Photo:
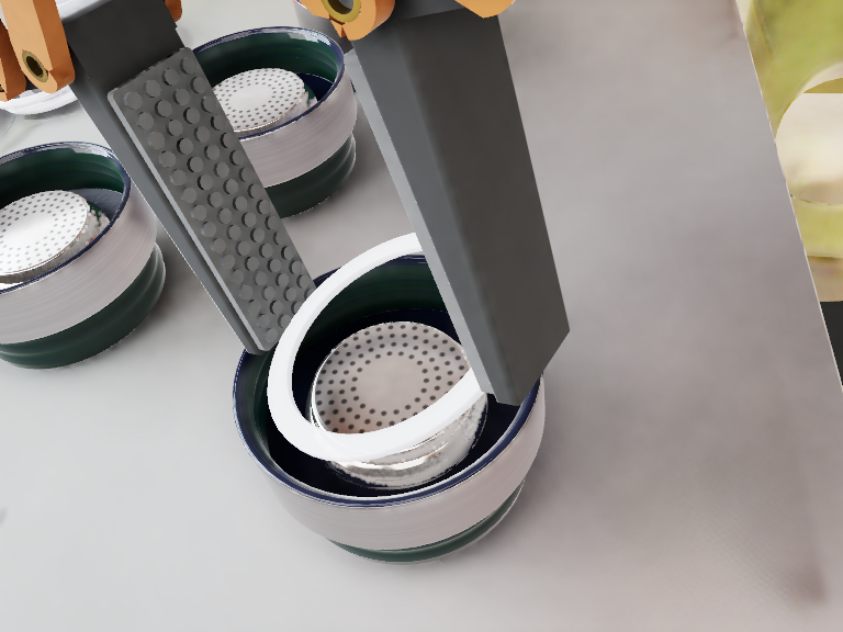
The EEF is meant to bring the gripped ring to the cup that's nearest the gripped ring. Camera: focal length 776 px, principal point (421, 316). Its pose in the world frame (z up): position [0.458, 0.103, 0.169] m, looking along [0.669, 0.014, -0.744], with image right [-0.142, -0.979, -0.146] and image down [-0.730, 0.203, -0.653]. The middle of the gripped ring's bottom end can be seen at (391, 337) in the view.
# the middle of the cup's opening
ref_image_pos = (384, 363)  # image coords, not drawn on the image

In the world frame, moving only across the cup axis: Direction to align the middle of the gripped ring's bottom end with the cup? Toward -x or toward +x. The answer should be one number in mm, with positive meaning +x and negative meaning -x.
1.5
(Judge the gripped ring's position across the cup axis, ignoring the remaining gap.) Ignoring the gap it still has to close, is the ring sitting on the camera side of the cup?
Yes
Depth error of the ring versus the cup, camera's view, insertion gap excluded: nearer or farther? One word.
nearer
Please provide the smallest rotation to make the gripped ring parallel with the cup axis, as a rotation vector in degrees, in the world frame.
[18, -5, 0]
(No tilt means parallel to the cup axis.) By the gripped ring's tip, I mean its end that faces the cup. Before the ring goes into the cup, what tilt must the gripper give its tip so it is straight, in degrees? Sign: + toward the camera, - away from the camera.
-7°
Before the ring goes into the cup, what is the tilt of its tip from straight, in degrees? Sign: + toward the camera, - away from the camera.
+7°
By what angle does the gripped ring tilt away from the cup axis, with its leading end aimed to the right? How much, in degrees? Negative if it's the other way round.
17
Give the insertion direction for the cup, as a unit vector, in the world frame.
[0.00, 0.00, -1.00]
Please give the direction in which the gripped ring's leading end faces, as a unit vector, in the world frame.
[-0.09, -0.30, -0.95]
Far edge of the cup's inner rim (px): (356, 265)
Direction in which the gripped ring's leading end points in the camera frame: [0.45, 0.62, 0.64]
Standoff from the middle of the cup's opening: 9.9 mm
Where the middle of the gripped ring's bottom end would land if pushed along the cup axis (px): (399, 366)
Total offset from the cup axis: 3.5 mm
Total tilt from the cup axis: 18°
